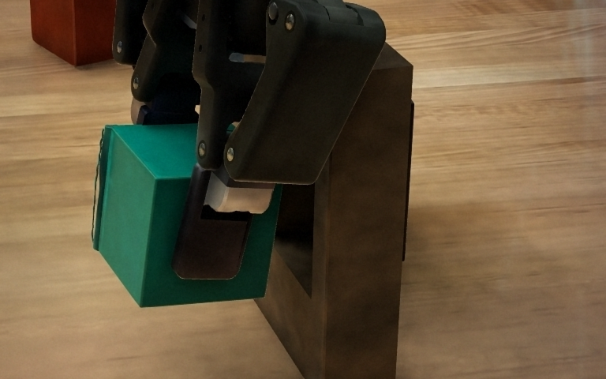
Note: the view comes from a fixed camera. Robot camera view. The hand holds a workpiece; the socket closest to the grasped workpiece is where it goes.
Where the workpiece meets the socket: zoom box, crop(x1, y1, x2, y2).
crop(0, 9, 370, 379)
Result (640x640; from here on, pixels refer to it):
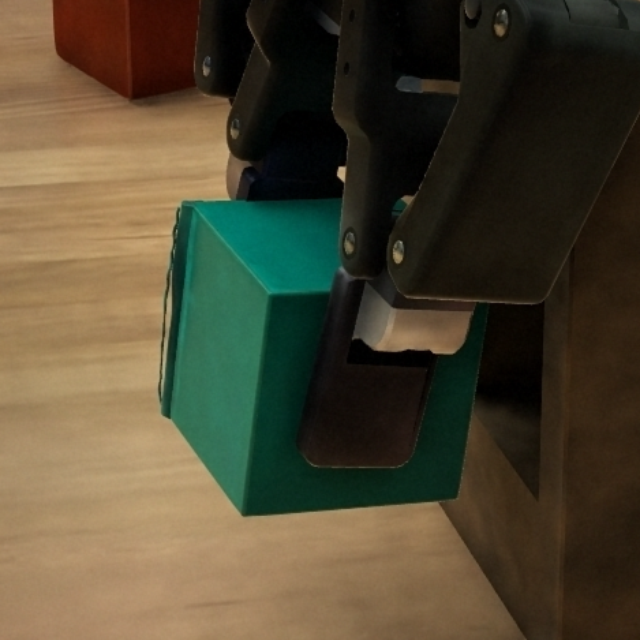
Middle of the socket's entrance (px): (500, 339)
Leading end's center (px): (428, 344)
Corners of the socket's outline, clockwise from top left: (465, 181), (545, 276), (538, 503), (461, 396)
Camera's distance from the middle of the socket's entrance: 51.1 cm
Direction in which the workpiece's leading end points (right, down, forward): [0.89, -0.04, 0.45]
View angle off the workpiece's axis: 65.3°
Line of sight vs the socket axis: 72.7°
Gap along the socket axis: 13.9 mm
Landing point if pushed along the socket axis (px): (496, 335)
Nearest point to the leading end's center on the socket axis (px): (432, 348)
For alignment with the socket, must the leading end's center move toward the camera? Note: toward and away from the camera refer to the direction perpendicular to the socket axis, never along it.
Yes
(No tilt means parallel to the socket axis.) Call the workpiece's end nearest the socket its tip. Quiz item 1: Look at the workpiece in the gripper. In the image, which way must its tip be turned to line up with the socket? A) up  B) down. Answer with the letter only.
A
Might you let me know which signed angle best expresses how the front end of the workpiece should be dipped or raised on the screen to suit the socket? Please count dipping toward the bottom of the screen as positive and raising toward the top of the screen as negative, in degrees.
-4.0°
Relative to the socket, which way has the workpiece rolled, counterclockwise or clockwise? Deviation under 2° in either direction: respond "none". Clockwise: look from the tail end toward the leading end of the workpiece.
none
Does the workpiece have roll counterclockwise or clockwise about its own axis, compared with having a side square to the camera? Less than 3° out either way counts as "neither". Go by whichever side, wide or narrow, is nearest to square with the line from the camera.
Clockwise
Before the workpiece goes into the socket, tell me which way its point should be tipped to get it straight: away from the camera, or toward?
Toward
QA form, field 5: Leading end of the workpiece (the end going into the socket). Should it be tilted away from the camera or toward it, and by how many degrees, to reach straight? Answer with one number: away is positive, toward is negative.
-9.0°
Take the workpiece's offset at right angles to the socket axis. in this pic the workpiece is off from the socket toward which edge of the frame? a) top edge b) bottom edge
a
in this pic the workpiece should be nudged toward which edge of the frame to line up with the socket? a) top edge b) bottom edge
b
